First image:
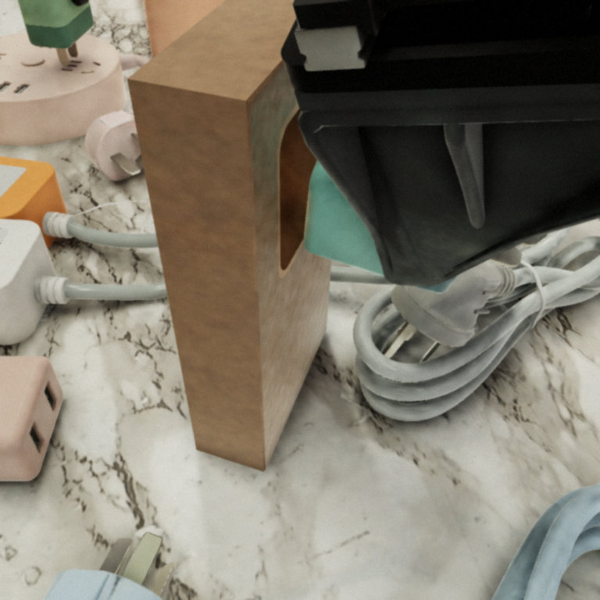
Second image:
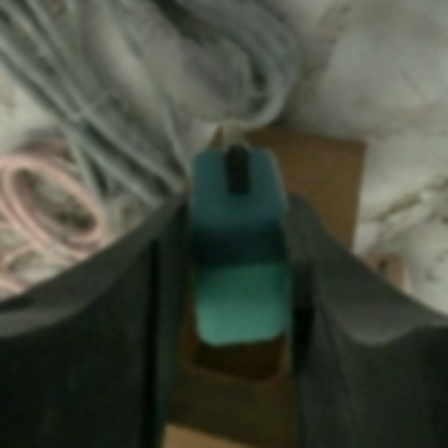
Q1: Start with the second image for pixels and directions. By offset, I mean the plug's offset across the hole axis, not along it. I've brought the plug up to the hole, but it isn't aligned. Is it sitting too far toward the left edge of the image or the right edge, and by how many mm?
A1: The left edge, 2 mm
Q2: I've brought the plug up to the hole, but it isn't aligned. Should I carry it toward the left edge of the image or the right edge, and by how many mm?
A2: The right edge, 2 mm
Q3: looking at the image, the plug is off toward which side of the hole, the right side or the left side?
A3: the left side
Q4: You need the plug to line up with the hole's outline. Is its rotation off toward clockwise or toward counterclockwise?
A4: It's off toward counterclockwise.
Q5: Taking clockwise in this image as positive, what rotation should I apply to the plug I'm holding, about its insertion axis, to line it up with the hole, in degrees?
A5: +21°
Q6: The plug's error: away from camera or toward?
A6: Away from the camera.
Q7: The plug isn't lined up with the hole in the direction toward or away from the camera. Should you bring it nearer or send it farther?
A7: Nearer
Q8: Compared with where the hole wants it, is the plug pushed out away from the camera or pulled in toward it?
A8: Pushed out
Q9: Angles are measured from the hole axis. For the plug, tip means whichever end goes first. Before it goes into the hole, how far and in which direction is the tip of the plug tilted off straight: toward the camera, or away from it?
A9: 9° toward the camera
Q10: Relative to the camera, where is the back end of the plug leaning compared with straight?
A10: Away from the camera
